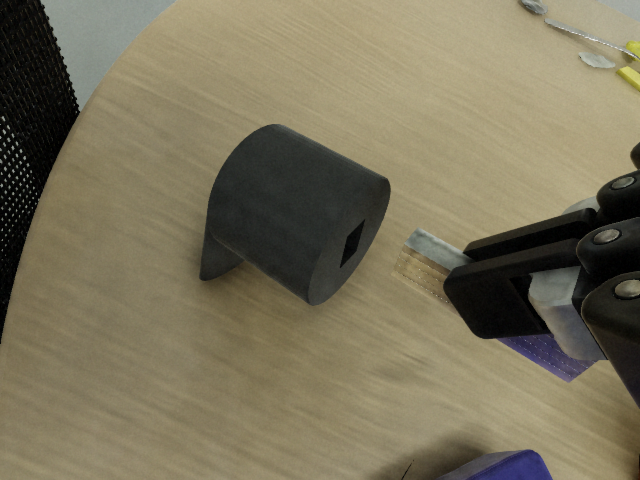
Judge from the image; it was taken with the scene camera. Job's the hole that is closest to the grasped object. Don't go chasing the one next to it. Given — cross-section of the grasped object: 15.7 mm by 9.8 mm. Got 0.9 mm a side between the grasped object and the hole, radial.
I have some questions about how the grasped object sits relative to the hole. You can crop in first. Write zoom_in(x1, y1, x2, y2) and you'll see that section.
zoom_in(330, 170, 480, 320)
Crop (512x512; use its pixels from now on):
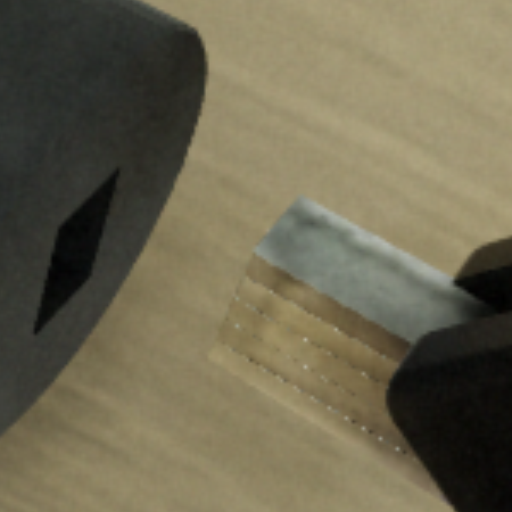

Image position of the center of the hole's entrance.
(75, 253)

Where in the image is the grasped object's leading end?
(250, 276)

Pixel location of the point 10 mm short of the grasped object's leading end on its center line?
(343, 330)

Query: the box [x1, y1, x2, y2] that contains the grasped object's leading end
[205, 192, 297, 357]

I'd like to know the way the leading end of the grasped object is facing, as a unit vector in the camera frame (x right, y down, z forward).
[-0.80, -0.49, 0.34]

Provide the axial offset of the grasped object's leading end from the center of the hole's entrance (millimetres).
17.5 mm

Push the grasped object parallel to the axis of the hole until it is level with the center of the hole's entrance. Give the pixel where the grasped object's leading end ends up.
(98, 188)

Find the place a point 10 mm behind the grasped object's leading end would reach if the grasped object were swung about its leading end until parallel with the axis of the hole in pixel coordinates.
(343, 330)

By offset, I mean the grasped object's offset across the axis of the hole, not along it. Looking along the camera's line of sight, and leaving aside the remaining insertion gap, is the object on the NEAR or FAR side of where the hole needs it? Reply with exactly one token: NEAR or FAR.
NEAR

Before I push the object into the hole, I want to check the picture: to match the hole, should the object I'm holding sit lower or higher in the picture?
lower

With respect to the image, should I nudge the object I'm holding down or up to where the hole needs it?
down

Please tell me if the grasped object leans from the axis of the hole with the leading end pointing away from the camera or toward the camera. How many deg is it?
0 degrees

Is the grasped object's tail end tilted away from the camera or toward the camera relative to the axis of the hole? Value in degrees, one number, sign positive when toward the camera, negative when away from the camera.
0
